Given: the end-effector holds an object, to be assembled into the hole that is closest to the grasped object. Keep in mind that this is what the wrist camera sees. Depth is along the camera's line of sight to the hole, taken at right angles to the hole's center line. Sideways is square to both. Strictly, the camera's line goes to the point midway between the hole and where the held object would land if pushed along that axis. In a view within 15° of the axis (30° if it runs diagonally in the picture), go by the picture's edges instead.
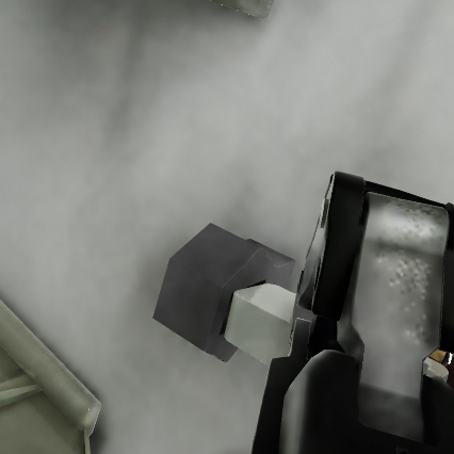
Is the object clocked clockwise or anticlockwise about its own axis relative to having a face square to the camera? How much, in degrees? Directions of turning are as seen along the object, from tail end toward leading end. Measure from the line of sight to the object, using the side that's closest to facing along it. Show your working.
Across its leading end, its midline runs from (241, 328) to (250, 286)
Square to the camera, that would run from (235, 328) to (255, 286)
So it's rolled about 25° anticlockwise
=> 25 deg anticlockwise
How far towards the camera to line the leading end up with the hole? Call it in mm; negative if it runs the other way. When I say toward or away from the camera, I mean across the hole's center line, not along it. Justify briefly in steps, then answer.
Leading end at (245, 307), hole at (243, 306)
Gap along the axis ≈ 6.7 mm
Pushed straight in, it lands at (231, 299)
Its miss has a component of 14.3 px nearer to the camera
Scale that way ≈ 1.08 px/mm
Offset = 14.3 / 1.08 = 13.2 mm
=> -13.2
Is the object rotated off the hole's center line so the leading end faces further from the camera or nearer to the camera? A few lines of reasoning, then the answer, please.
If it were straight, the object would be seen about 67° from end-on
It's seen about 58° from end-on
Its tail end leans 67 - 58 = 9° nearer to the camera, so its leading end points further from the camera
=> Further
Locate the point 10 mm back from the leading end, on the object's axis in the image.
(267, 319)
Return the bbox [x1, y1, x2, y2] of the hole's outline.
[218, 279, 266, 336]
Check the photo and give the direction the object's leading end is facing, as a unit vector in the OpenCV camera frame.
[-0.76, -0.19, 0.62]
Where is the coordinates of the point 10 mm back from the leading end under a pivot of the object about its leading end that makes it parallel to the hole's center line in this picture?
(269, 320)
